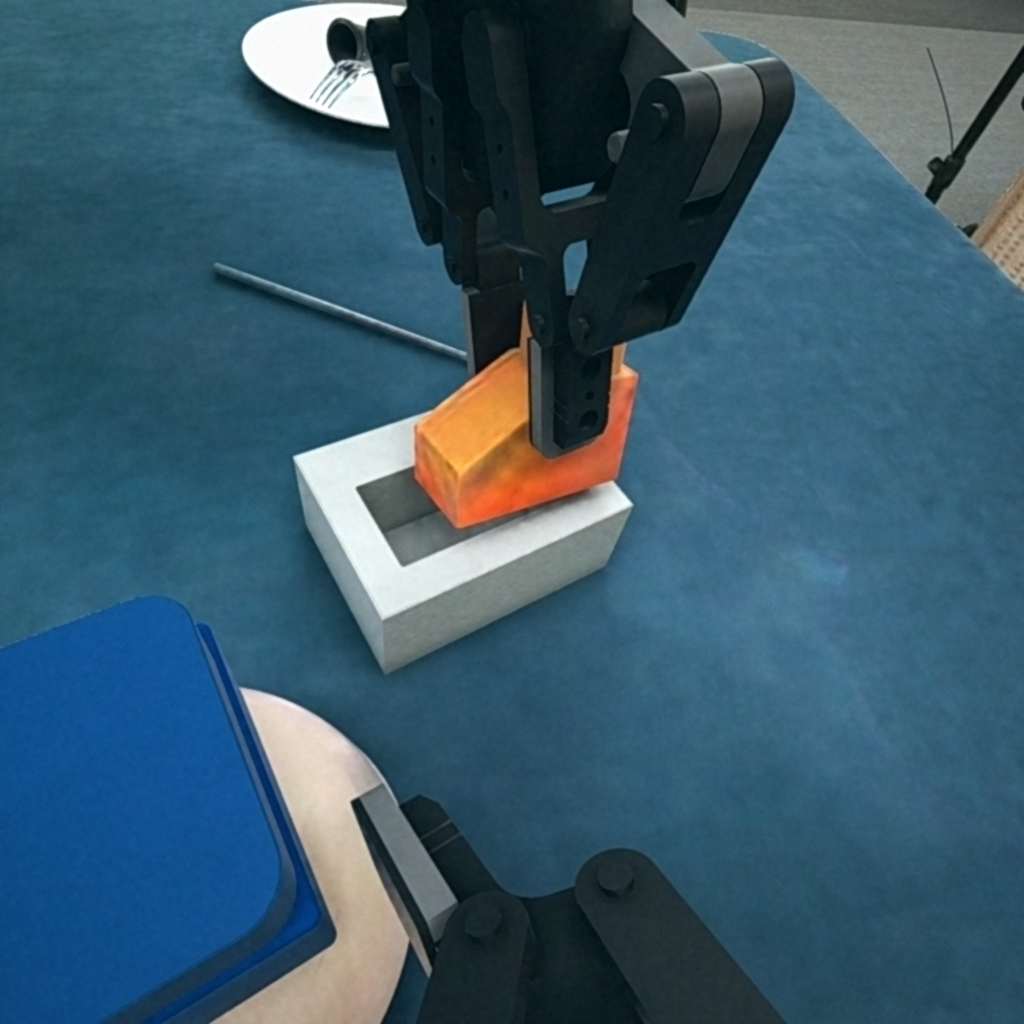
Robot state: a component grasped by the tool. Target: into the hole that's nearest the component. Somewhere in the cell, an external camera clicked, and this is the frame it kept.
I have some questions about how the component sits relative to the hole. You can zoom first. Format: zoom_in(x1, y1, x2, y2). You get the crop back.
zoom_in(150, 210, 760, 820)
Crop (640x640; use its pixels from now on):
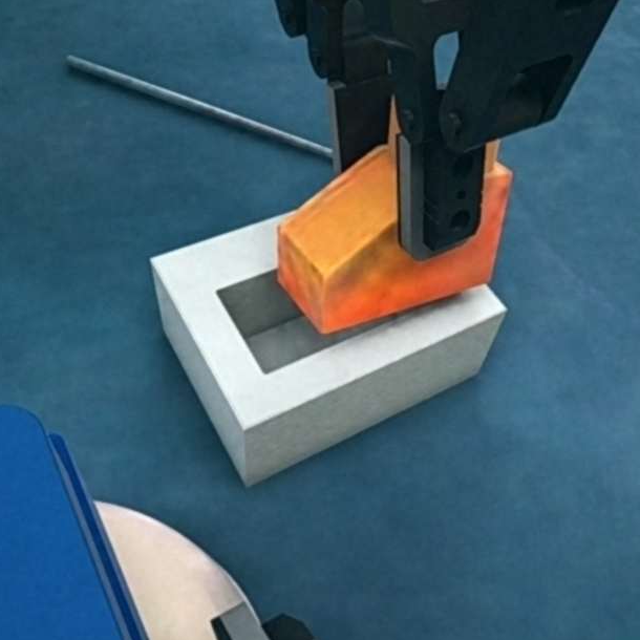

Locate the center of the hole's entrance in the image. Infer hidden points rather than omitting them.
(332, 294)

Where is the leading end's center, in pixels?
(385, 280)

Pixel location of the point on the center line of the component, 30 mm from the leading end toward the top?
(393, 197)

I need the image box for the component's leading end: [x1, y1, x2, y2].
[276, 237, 491, 334]

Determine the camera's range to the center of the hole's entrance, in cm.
23.2 cm

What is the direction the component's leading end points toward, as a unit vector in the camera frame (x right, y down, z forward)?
[-0.07, 0.79, 0.61]

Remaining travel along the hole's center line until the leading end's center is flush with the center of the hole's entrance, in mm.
8.7 mm

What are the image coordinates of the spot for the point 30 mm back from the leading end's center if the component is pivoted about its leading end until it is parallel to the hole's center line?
(400, 214)

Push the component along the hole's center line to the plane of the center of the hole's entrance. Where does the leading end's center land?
(382, 297)

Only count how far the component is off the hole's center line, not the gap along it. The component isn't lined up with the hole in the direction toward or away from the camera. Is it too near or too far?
Too far

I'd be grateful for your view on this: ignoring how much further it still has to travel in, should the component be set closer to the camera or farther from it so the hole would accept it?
closer

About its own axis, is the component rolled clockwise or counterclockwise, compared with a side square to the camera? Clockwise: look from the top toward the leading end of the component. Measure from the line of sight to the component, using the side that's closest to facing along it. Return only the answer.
Counterclockwise

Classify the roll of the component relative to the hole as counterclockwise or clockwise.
Clockwise

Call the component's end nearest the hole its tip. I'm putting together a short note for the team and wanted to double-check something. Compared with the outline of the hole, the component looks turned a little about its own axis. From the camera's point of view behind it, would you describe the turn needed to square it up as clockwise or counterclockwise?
Counterclockwise

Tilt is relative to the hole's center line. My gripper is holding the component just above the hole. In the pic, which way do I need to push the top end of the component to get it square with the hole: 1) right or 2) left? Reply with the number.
1

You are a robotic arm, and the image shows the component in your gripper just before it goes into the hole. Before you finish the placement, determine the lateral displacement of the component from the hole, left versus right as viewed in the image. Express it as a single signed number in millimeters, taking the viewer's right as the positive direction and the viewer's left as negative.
+16.2 mm

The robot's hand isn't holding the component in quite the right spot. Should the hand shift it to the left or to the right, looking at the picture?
It should shift it to the left.

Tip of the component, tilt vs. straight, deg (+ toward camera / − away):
15.4°

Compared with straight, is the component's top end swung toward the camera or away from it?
The top end is swung away from the camera.

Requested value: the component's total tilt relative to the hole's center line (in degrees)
16.1 degrees
